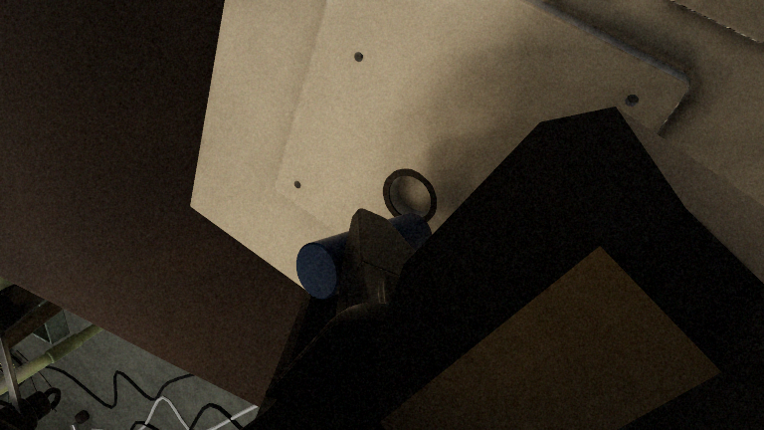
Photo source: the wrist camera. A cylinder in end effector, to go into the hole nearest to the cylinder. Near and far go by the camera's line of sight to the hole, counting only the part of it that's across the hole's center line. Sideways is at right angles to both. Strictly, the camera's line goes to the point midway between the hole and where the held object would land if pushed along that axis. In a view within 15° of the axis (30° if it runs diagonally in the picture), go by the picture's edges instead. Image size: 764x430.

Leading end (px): (413, 235)
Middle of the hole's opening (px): (409, 198)
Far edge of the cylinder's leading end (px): (398, 247)
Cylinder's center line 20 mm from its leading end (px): (378, 248)
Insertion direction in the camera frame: [0.48, -0.40, 0.78]
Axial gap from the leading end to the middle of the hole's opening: 13 mm
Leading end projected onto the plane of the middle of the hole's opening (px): (428, 220)
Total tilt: 14 deg
